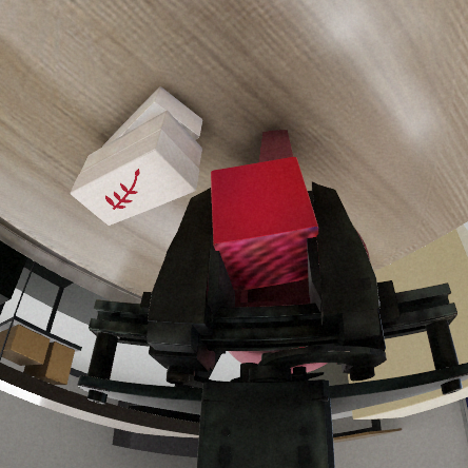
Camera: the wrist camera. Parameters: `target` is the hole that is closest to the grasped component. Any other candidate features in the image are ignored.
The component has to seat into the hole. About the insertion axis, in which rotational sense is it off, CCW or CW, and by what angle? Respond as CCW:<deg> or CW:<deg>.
CCW:7.6
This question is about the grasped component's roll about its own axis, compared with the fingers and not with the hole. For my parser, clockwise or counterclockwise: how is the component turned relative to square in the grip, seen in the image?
counterclockwise
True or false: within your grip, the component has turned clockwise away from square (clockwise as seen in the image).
False
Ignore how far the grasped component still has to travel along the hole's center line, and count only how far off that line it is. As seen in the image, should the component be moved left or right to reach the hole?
Right
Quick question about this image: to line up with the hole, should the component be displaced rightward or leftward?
It should be displaced rightward.
